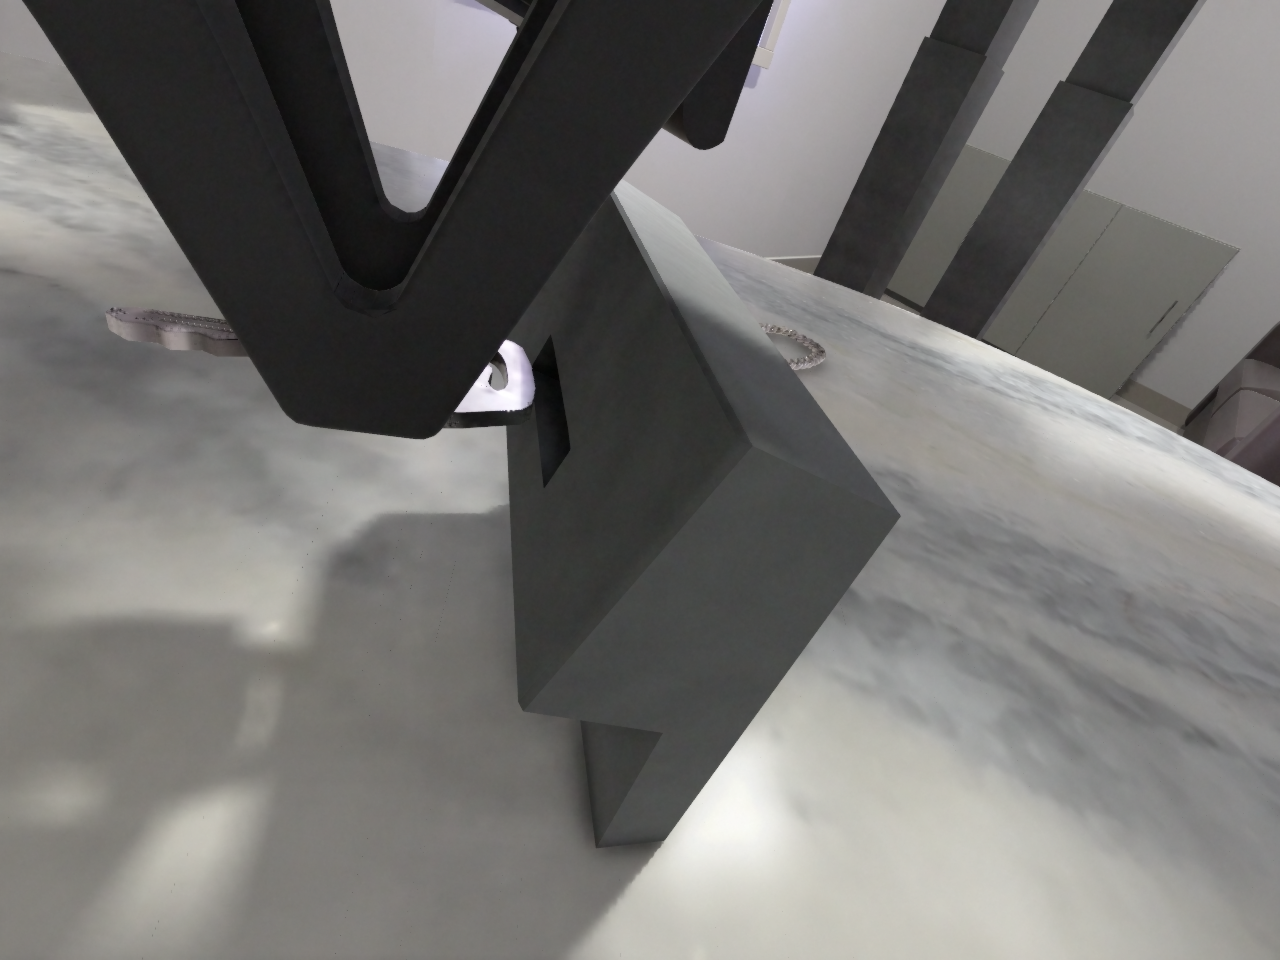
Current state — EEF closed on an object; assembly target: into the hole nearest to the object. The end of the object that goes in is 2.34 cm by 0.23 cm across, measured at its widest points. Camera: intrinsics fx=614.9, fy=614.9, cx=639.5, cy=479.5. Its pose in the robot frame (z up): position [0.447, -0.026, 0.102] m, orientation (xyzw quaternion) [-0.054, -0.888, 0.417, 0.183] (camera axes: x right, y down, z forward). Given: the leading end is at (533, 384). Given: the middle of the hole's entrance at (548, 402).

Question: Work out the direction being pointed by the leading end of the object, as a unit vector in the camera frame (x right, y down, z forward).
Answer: [0.94, 0.11, 0.31]
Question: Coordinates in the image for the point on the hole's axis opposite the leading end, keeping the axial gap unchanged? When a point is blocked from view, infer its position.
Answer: (535, 396)
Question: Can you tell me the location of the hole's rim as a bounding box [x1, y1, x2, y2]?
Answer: [530, 332, 571, 489]
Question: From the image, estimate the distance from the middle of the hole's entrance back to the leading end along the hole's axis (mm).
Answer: 2 mm
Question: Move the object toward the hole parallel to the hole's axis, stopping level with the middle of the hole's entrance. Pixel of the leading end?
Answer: (546, 389)
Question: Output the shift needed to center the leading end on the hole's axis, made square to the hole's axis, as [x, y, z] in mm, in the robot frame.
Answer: [0.2, 3.1, 0.1]
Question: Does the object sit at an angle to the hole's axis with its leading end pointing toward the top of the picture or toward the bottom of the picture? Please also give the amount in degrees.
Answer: up, 15°
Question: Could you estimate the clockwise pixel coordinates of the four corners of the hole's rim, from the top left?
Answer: (551, 332), (571, 448), (543, 489), (530, 368)
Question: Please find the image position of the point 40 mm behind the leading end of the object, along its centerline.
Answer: (172, 326)
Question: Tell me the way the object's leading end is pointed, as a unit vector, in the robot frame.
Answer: [-1.00, 0.08, 0.00]
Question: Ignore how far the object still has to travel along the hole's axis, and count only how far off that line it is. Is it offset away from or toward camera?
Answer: Away
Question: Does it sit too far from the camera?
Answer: Yes.
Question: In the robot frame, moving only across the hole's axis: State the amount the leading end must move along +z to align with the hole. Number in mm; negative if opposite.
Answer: 0
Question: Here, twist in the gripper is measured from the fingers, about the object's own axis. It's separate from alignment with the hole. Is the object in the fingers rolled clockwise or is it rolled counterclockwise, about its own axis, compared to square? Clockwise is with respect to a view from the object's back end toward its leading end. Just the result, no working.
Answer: clockwise
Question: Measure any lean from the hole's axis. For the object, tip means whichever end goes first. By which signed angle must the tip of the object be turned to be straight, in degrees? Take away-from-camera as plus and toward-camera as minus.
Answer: +9°
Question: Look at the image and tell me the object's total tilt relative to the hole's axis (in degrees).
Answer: 17°
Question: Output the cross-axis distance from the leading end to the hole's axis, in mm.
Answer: 3 mm
